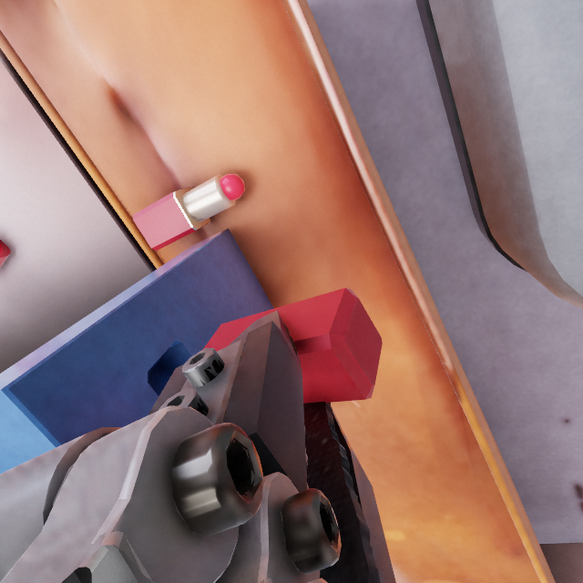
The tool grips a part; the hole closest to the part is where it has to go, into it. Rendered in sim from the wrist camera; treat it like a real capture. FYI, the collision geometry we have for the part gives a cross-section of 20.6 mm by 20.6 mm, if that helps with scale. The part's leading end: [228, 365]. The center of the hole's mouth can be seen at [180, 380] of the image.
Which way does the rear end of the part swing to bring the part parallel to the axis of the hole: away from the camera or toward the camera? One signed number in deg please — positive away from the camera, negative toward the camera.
12
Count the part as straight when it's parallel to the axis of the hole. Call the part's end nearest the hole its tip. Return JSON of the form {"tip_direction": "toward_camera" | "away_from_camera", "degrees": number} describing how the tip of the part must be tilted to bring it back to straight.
{"tip_direction": "toward_camera", "degrees": 12}
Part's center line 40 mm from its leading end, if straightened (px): [348, 326]
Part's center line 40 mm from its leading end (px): [341, 344]
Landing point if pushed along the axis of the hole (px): [179, 381]
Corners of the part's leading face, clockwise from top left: [224, 319], [260, 363], [232, 415], [189, 368]
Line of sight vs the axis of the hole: 48 degrees
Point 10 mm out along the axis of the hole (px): [203, 372]
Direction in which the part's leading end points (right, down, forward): [-0.79, 0.25, 0.56]
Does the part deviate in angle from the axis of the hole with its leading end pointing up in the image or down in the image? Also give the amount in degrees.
Up, 5 degrees
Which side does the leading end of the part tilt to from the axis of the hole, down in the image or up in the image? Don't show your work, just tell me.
Up
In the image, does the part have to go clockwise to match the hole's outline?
Yes.
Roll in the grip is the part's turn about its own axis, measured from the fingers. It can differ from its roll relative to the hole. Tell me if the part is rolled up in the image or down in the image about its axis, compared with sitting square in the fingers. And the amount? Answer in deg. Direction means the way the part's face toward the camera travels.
Down, 7 degrees
